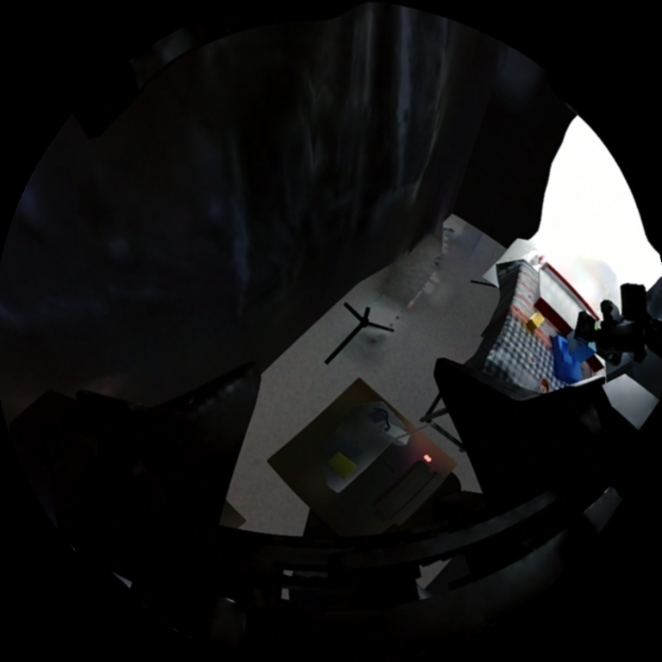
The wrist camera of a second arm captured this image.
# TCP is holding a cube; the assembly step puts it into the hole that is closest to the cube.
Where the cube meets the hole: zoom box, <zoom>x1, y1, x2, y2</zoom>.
<zoom>540, 300, 640, 400</zoom>
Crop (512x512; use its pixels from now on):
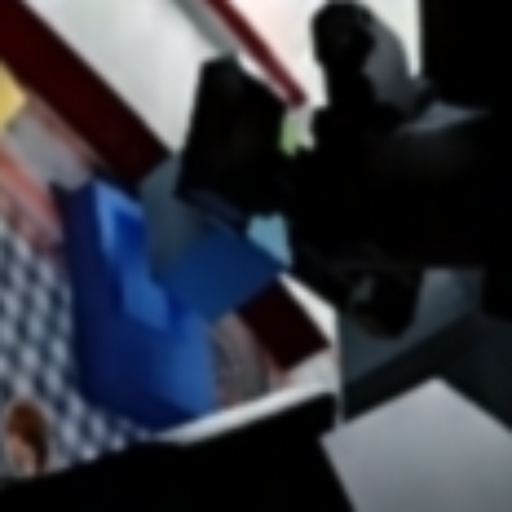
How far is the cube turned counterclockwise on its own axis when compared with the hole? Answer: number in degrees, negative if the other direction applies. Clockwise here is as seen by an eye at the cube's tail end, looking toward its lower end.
-7
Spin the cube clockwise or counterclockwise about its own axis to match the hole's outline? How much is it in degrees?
Counterclockwise, 7 deg
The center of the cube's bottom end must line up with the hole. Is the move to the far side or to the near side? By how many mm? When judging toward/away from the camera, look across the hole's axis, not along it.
Hard to tell from this view: probably between 1.0 mm to the far side and 24.0 mm to the far side. A closer look or another angle would help.
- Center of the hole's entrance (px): x=150, y=274
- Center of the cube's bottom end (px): x=176, y=254
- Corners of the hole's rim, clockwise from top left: x=110, y=203, x=171, y=240, x=187, y=345, x=126, y=311
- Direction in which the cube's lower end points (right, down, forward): [0.02, 0.53, 0.85]
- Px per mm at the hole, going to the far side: 0.8
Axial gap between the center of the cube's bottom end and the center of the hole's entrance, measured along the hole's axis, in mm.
Can't tell exactly at this size: roughly 6 to 80 mm. A closer look would help.
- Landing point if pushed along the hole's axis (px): x=144, y=275
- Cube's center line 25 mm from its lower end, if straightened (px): x=210, y=231
